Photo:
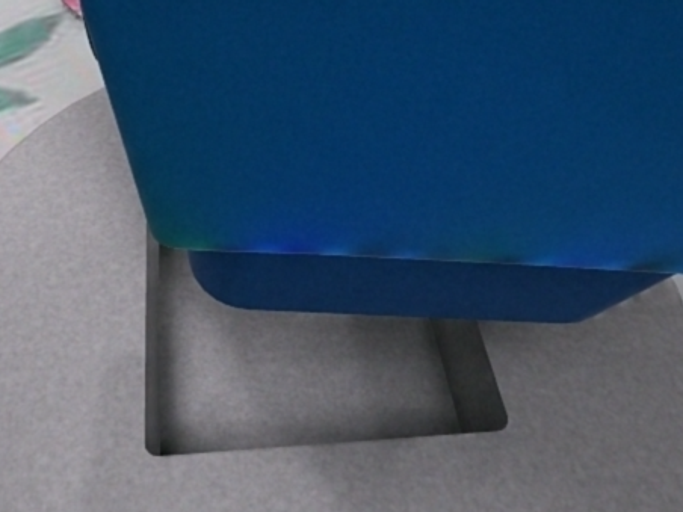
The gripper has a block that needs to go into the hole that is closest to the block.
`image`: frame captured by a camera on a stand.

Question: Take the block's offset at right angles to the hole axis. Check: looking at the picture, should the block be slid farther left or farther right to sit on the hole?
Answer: Farther left
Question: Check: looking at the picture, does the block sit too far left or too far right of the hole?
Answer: Too far right
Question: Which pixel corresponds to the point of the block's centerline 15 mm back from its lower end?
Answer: (435, 42)
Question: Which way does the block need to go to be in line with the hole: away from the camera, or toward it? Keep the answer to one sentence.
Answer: It needs to go toward the camera.
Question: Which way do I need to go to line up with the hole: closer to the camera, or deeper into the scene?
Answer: Closer to the camera.
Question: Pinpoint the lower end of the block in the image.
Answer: (395, 133)
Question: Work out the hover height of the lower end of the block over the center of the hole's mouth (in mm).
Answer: 27.5 mm
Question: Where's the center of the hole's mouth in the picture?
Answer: (307, 286)
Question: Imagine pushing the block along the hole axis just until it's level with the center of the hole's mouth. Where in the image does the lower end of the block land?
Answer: (355, 250)
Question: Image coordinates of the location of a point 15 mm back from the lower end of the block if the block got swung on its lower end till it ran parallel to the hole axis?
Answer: (431, 27)
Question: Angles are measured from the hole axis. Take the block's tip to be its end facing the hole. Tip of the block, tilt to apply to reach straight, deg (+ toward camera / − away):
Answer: 9°
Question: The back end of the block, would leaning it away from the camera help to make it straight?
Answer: Yes
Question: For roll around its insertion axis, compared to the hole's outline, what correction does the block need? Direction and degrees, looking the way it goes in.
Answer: Counterclockwise 7°
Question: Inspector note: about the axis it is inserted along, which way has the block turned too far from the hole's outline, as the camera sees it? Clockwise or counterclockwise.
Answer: clockwise
